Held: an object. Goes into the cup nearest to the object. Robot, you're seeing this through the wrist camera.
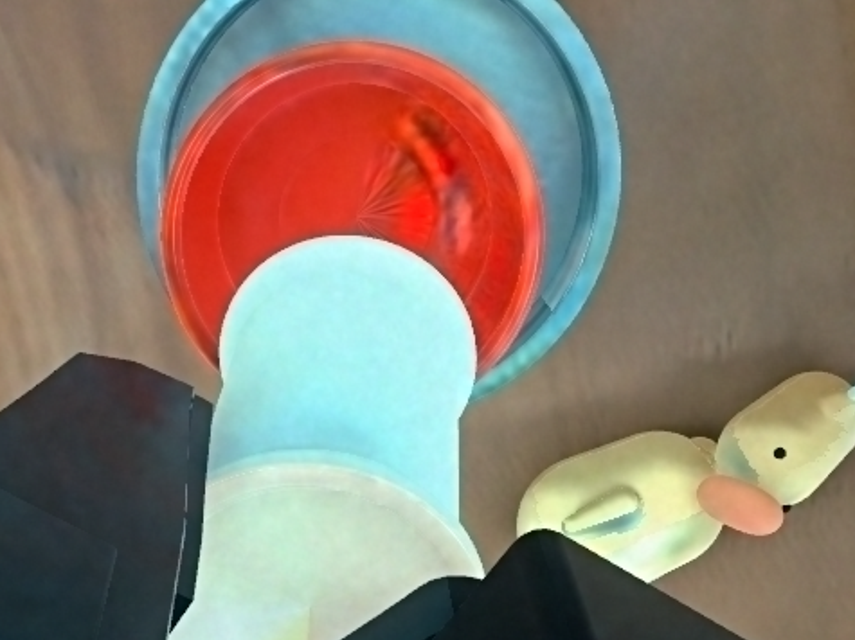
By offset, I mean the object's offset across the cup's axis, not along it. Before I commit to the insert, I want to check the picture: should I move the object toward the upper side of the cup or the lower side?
Move it toward the upper side in the picture.
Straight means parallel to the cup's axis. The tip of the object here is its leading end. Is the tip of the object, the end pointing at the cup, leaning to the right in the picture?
Yes
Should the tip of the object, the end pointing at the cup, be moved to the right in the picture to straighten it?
No
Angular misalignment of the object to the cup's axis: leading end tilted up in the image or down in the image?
up
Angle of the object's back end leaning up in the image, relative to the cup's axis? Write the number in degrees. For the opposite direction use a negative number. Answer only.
-11
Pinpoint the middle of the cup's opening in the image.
[351, 247]
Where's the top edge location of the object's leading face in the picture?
[346, 233]
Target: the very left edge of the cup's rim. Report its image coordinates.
[177, 246]
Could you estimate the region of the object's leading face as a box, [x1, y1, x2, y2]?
[222, 233, 475, 464]
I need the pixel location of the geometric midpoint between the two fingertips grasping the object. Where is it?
[287, 543]
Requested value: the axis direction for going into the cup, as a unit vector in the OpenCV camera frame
[0.04, -0.37, 0.93]
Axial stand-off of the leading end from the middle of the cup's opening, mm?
Can't tell exactly when looking along the axis: roughly 2 to 18 mm. A look from the side would help.
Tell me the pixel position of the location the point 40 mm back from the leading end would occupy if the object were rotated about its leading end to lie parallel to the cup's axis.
[335, 473]
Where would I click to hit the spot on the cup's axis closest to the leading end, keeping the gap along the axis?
[348, 269]
